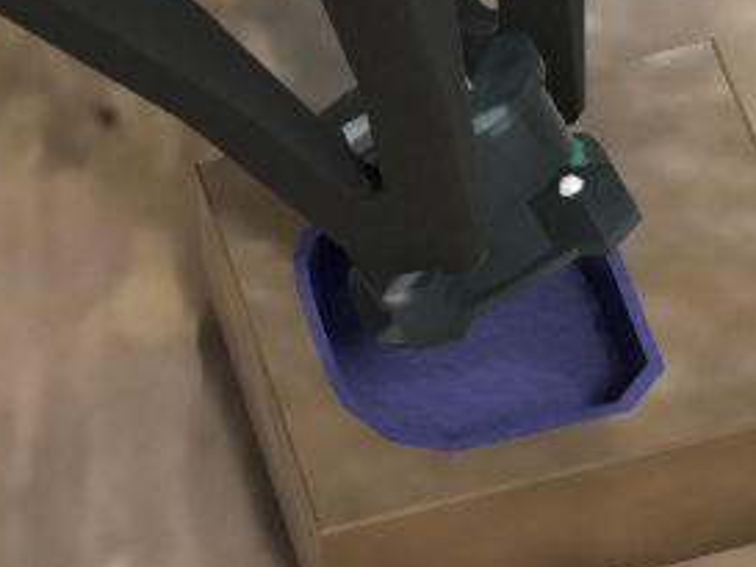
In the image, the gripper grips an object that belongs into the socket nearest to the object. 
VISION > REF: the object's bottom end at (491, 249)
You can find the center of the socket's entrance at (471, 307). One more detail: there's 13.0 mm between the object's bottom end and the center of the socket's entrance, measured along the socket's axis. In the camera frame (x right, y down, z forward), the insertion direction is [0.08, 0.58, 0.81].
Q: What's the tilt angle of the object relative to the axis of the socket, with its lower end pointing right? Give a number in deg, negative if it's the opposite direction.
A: 26
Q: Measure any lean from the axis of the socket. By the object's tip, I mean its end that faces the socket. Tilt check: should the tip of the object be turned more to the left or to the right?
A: left
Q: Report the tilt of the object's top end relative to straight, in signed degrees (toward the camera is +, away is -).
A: -25°
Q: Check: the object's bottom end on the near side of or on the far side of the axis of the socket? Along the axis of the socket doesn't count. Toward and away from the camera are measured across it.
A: Near side
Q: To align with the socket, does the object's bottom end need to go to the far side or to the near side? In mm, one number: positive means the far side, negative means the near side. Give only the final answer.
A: 1.1
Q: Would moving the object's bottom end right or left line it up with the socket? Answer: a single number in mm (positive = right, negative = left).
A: -2.7
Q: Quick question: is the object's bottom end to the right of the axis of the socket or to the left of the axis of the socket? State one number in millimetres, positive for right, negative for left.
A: 2.7
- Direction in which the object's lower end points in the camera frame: [0.50, 0.76, 0.41]
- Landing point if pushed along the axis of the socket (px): (492, 313)
